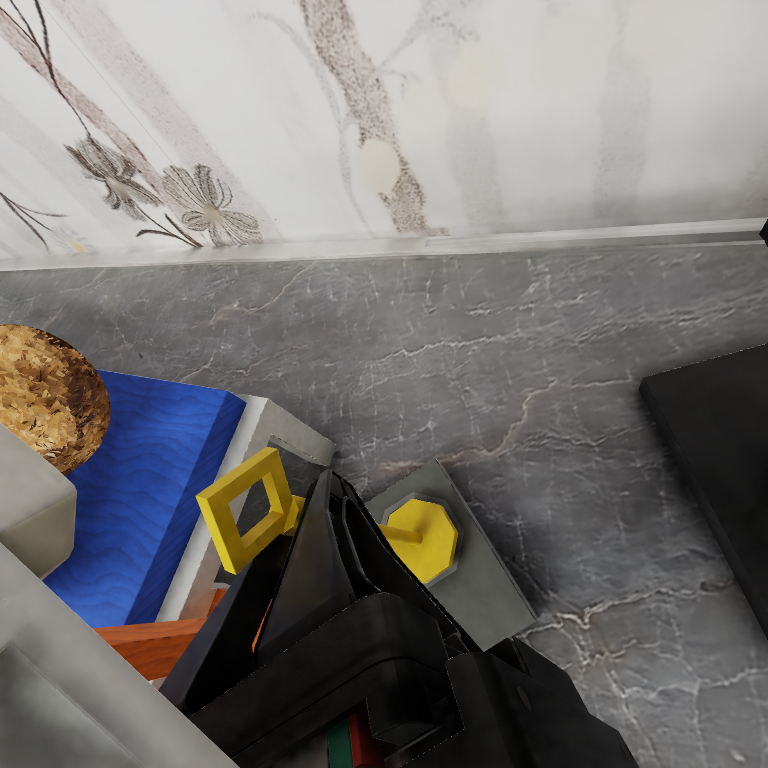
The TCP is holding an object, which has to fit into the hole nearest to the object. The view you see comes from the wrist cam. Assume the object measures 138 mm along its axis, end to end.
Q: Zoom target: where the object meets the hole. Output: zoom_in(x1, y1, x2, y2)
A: zoom_in(190, 340, 530, 680)
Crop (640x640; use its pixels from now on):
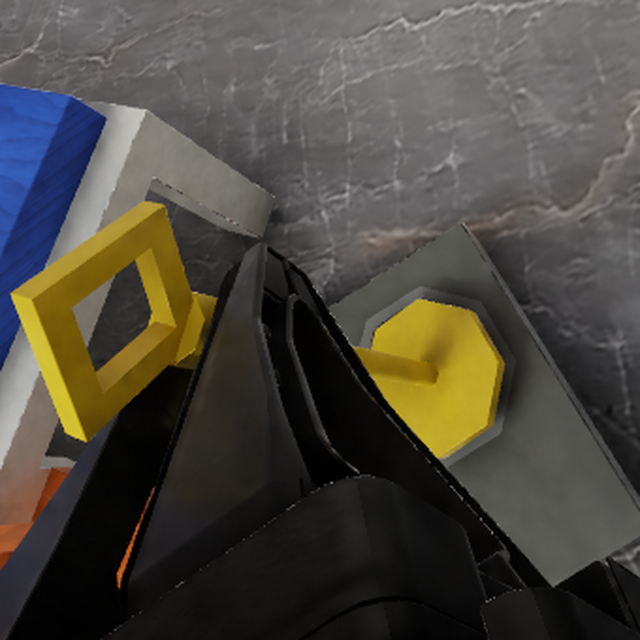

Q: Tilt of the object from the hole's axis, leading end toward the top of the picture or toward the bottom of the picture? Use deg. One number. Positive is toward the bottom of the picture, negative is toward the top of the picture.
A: -4

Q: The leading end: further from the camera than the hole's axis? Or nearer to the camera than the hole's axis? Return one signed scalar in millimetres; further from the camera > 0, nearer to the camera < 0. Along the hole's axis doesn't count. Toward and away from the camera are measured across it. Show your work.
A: Leading end at (435, 375), hole at (430, 373)
Gap along the axis ≈ 4.9 mm
Pushed straight in, it lands at (439, 377)
Its miss has a component of 10.8 px nearer to the camera
Scale that way ≈ 3.47 px/mm
Offset = 10.8 / 3.47 = 3.1 mm
=> -3.1

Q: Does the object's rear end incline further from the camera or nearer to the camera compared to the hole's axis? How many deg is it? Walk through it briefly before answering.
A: Leading end at (435, 375)
50 mm back along its center line: (344, 358)
If it were straight, that would be at (375, 352)
The difference has a component of 27.6 px further from the camera
At about 4.18 px/mm, that's 27.6 / 4.18 = 6.6 mm
Its rear end leans asin(6.6 / 50) = 8° that way, so its leading end points nearer to the camera
=> further, 8°
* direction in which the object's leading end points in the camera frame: [0.48, 0.38, 0.79]
